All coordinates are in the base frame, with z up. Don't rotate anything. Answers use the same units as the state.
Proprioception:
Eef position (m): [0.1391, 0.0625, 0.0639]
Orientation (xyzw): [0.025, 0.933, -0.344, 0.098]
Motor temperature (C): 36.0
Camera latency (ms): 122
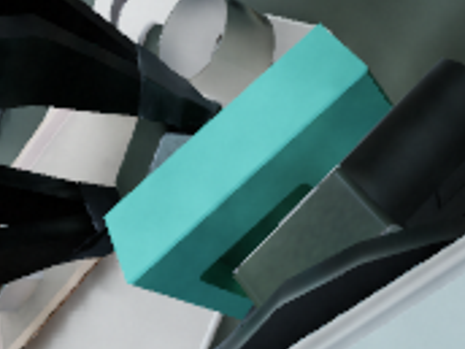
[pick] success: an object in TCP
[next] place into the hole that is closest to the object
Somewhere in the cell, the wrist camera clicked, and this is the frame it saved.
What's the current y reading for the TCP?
0.0625 m
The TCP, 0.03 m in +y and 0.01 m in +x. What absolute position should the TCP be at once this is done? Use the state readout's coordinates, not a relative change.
[0.1491, 0.0925, 0.0639]
